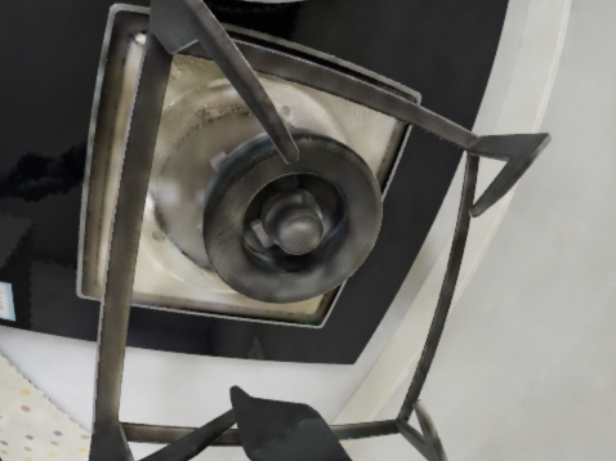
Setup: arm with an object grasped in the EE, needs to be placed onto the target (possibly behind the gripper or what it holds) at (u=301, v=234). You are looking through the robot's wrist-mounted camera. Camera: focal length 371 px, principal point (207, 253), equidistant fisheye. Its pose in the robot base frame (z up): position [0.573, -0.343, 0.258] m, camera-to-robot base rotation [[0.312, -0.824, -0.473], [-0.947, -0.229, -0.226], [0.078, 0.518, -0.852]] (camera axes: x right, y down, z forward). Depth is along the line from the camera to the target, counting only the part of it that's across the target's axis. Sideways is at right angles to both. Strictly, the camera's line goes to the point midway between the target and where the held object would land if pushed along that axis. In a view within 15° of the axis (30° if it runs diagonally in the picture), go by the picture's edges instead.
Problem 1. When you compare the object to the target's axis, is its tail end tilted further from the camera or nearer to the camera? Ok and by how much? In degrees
13 deg nearer
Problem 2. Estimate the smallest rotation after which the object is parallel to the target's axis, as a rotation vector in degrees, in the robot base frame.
[0, -21, 0]
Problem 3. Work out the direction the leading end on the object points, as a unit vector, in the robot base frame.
[-0.36, -0.01, -0.93]
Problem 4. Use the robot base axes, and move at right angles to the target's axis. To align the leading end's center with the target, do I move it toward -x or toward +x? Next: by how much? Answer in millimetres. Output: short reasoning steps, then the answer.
Move to the right ≈ 3.2 mm, along [0.79, -0.61, 0.00]
Move further from the camera ≈ 0.9 mm, along [-0.61, -0.79, 0.00]
x: 3.2 × 0.79 + 0.9 × -0.61 = 2.0 mm
=> 2.0 mm +x
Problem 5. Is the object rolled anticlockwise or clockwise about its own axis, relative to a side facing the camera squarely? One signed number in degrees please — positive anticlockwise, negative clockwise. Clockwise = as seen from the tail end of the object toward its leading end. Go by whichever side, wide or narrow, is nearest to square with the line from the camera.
18
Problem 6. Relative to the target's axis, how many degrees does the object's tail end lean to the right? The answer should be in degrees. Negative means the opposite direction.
16
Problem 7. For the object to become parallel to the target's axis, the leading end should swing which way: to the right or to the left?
Right
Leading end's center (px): (320, 277)
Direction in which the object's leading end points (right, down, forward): [-0.18, -0.19, 0.97]
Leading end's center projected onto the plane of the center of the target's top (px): (297, 236)
